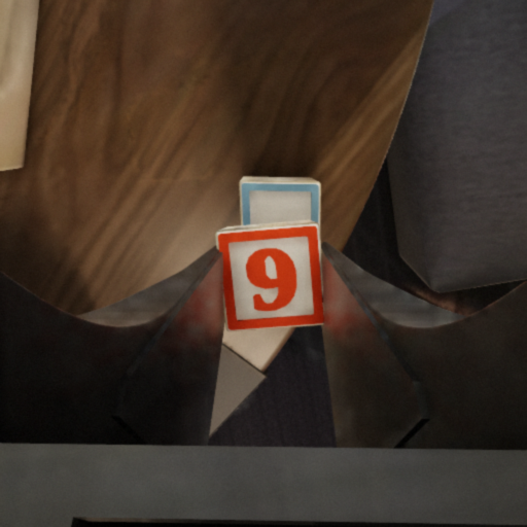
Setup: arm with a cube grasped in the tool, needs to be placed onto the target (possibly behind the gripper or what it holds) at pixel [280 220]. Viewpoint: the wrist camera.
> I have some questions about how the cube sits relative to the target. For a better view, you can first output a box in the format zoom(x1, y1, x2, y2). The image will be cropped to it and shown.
zoom(190, 130, 400, 340)
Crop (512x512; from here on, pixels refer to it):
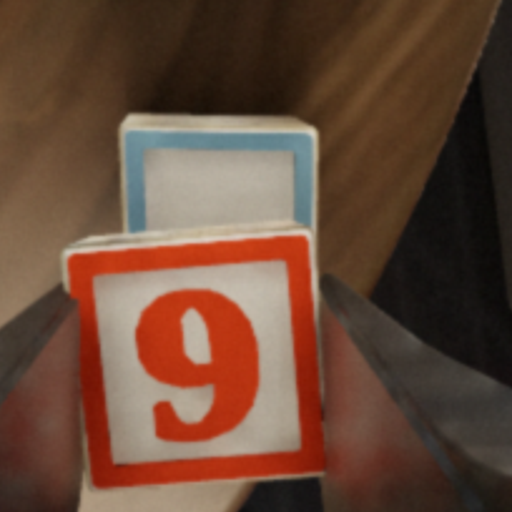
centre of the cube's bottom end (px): (200, 332)
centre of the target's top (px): (220, 222)
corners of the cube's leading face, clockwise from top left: (86, 236), (295, 217), (311, 426), (108, 443)
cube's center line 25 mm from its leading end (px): (197, 367)
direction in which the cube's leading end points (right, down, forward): [0.03, -0.16, 0.99]
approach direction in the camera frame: [0.02, -0.28, 0.96]
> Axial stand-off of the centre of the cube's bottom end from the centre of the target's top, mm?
Unclear from nearly end-on: about 0 to 18 mm. A side view would help.
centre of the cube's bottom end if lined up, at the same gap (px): (221, 242)
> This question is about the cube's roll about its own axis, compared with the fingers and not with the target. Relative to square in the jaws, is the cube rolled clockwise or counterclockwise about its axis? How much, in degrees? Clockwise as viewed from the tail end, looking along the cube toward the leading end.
counterclockwise, 5°
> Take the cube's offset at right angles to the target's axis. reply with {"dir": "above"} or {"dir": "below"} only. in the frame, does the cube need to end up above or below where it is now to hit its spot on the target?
{"dir": "above"}
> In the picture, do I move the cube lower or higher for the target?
Move it higher in the picture.
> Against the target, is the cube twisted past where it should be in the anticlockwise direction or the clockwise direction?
anticlockwise
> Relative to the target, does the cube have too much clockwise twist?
No.
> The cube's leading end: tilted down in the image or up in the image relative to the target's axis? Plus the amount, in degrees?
down, 7°
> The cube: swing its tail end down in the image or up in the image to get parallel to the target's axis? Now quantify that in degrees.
down, 7°
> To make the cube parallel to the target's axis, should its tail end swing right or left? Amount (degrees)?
right, 1°
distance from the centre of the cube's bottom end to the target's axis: 13.4 mm
